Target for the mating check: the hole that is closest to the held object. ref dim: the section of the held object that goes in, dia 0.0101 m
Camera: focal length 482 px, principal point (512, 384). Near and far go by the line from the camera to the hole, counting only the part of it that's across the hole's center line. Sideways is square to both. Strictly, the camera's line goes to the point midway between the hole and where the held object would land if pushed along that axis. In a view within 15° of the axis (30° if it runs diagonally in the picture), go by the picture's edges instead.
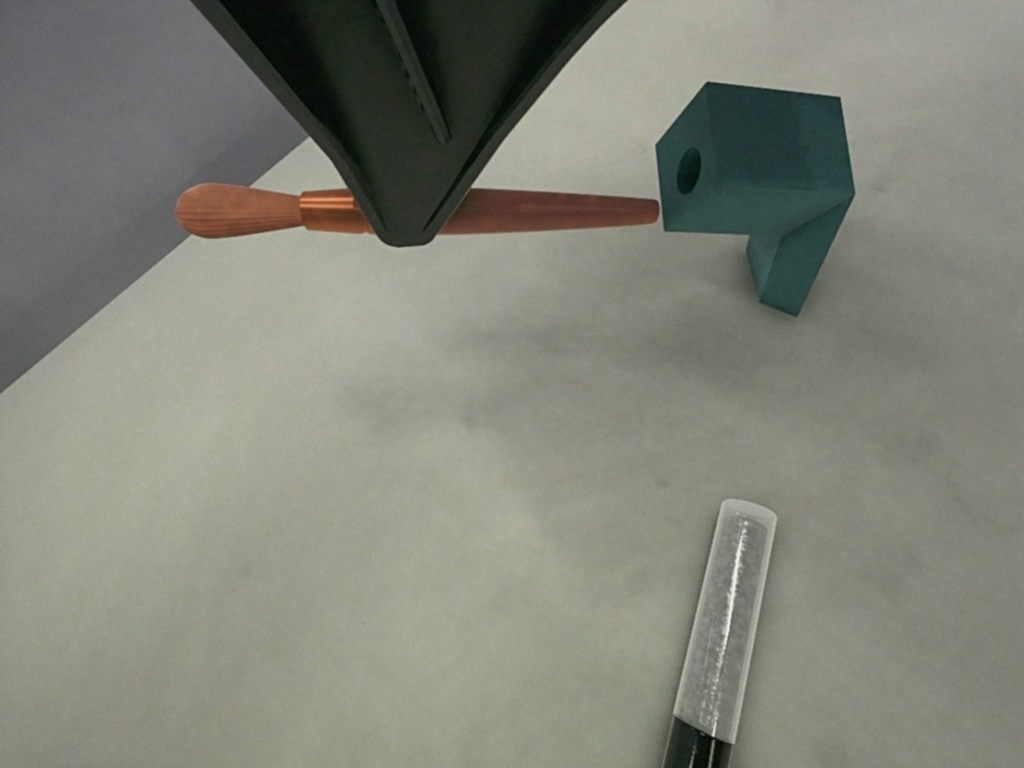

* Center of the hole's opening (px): (688, 171)
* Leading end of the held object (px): (658, 211)
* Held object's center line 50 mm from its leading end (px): (471, 210)
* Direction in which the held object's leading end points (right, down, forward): [1.00, -0.02, 0.06]
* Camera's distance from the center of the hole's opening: 14.6 cm
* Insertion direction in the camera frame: [0.98, -0.03, 0.21]
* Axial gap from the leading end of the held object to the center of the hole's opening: 6.8 mm
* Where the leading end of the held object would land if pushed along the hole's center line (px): (681, 213)
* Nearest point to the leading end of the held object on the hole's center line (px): (664, 169)
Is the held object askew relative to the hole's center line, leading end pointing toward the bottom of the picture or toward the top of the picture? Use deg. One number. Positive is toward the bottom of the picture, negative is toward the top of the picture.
-3
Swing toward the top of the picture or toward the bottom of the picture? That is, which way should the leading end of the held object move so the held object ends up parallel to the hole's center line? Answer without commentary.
Down
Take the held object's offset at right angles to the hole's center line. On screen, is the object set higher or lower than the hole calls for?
lower
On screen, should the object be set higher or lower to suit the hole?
higher
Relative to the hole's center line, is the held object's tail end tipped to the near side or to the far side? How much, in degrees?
Far side, 9°
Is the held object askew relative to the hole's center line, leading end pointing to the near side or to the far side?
Near side
